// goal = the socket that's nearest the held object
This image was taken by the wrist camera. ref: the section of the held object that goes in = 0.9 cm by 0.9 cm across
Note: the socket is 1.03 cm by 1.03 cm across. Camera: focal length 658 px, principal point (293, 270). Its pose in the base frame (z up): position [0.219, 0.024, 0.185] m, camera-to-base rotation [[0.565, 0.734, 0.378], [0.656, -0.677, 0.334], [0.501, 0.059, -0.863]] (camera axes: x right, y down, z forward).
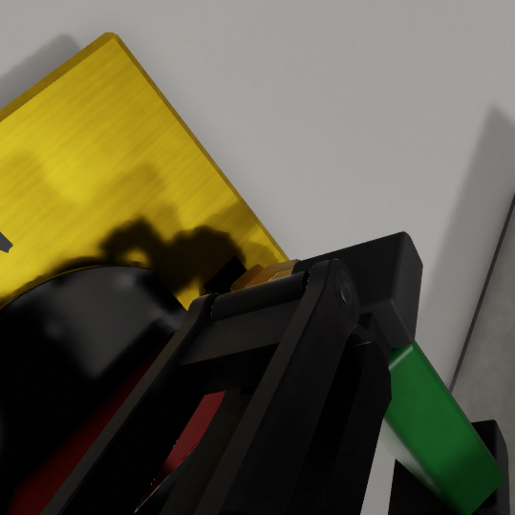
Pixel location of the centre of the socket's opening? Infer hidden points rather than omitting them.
(232, 287)
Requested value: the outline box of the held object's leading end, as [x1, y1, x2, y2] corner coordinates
[228, 262, 271, 307]
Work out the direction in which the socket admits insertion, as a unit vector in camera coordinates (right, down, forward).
[-0.50, -0.06, 0.86]
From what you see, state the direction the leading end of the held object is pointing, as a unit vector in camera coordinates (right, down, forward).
[-0.42, -0.27, 0.87]
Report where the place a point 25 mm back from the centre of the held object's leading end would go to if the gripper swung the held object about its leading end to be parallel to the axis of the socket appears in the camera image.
(303, 294)
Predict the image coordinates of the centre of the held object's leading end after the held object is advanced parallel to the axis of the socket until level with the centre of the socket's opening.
(229, 281)
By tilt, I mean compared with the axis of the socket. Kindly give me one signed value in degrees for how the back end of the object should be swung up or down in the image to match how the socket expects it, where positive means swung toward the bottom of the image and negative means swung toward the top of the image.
-13°
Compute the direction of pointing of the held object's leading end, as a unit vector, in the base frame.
[-0.10, 0.20, -0.98]
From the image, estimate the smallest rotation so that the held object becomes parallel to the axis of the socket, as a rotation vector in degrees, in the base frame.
[-11, -6, 0]
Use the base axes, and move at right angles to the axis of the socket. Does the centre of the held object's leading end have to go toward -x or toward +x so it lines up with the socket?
+x
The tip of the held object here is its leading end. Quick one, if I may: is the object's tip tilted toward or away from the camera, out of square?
Away
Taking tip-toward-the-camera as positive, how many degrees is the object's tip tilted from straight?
-2 degrees
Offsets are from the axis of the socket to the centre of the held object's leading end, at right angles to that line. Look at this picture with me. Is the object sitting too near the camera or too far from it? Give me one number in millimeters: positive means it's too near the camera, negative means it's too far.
+1.2 mm
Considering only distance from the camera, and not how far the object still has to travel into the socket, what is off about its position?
It is too close to the camera
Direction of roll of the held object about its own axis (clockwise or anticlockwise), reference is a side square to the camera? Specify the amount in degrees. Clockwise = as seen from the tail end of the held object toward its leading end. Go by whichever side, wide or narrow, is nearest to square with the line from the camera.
11 degrees clockwise
